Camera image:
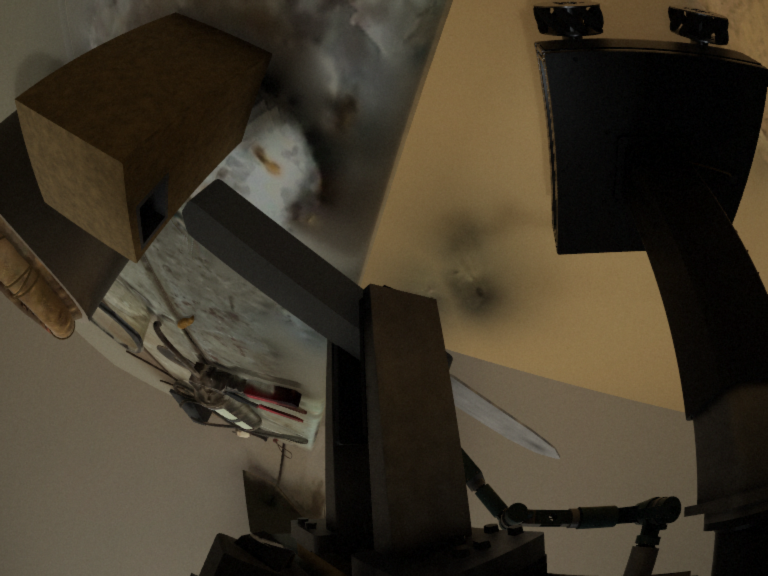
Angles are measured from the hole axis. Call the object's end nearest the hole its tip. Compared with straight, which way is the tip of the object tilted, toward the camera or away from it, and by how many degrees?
Away from the camera, 5°

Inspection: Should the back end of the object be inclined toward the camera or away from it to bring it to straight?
The back end should be inclined 5° away from the camera.

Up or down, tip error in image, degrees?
Up 8°

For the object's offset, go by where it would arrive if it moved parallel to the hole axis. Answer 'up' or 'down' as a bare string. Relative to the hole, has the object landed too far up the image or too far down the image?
up

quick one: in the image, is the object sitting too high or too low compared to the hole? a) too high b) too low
a
